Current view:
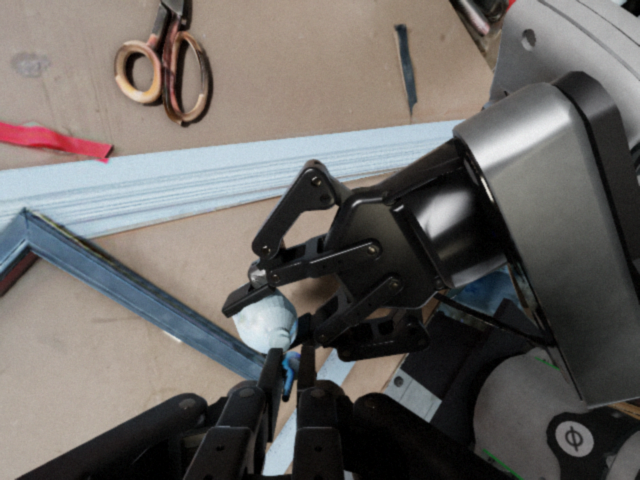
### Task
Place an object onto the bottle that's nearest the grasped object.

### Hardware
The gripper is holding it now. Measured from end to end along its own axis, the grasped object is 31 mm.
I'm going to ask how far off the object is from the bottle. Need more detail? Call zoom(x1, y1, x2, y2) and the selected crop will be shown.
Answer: zoom(250, 290, 350, 390)
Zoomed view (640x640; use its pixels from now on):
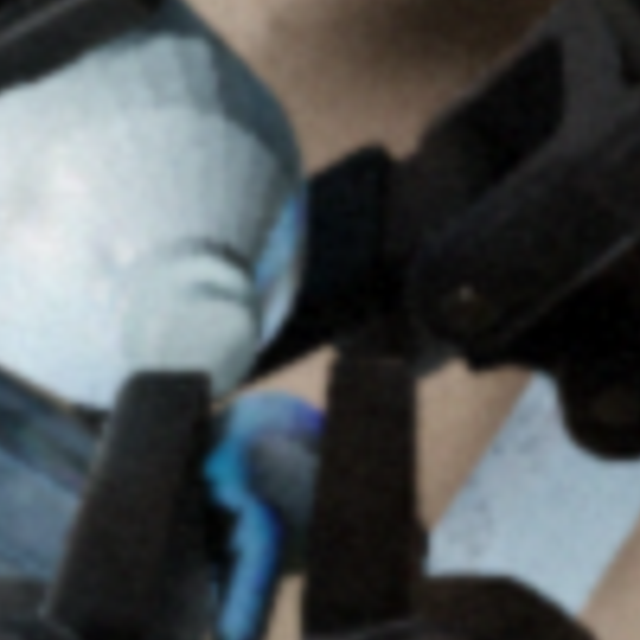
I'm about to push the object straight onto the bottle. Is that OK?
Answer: Not yet. Tilt the object's back end 23° right and 5° down in the image, pivoting on its leading end. Shift the object 2.4 mm up in the image. Then push it straight on.
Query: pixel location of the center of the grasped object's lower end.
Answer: (269, 475)
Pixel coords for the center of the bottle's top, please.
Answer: (207, 349)
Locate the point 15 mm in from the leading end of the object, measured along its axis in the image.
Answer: (248, 565)
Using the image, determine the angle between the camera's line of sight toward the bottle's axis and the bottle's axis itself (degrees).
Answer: 29°
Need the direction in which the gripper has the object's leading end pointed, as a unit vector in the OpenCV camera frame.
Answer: [0.01, -0.03, 1.00]
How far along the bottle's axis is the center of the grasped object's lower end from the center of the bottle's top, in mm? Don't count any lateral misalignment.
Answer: 17.8 mm
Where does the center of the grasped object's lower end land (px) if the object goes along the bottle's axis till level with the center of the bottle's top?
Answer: (203, 377)
